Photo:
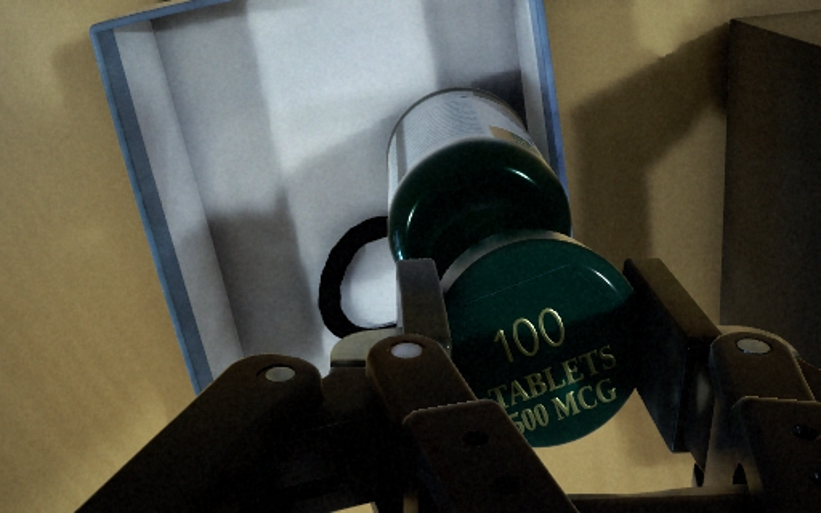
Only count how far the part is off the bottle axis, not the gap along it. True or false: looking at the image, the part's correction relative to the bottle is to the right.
False
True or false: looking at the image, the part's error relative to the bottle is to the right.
True
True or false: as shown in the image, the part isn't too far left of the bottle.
True
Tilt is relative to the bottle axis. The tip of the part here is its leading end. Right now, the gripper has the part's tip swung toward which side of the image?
Left
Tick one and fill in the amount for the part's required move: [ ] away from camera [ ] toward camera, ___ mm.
Away from camera, 3.0 mm
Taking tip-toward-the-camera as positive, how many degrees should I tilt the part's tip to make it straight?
12 degrees
